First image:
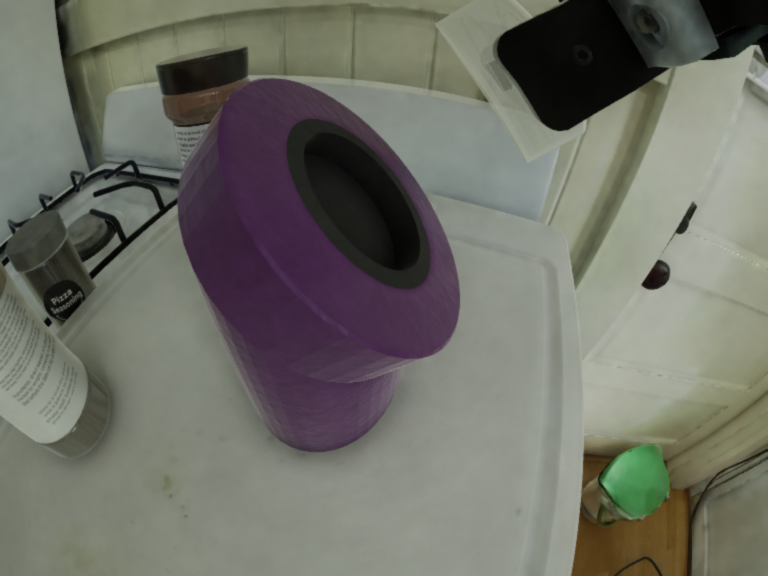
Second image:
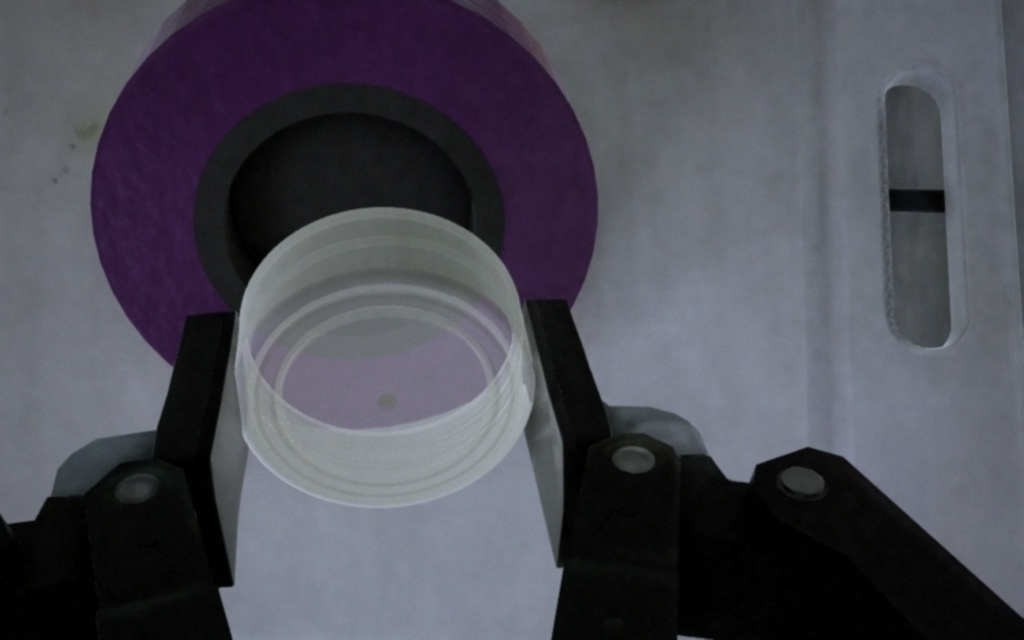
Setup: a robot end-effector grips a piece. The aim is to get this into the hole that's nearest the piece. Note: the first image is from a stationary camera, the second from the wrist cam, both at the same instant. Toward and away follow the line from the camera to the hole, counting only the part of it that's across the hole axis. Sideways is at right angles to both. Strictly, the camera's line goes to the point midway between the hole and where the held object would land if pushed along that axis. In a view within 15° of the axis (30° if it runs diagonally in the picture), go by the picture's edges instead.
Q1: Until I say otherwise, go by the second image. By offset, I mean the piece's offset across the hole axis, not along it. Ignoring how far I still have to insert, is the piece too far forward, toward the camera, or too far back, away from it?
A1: It's too far forward.

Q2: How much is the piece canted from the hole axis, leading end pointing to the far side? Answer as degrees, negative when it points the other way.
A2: -3

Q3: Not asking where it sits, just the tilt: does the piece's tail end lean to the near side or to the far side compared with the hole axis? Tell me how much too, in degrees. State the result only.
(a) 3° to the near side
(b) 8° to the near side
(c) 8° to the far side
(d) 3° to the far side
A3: d
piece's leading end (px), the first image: (483,92)
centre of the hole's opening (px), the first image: (368,196)
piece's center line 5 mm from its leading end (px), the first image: (499,83)
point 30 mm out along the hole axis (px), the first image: (454,135)
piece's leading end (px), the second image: (382,329)
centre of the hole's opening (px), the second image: (351,230)
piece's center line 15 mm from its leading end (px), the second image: (385,388)
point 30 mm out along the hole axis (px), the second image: (350,312)
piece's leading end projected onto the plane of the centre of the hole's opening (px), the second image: (379,208)
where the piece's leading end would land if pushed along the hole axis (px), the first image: (363,178)

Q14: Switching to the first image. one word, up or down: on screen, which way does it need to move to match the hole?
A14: down

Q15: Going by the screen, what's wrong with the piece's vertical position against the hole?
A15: It's high

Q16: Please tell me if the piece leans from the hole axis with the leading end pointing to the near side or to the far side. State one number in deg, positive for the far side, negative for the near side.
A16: -1

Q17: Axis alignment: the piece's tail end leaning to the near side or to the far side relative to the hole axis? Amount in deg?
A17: far side, 1°

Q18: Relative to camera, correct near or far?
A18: Near
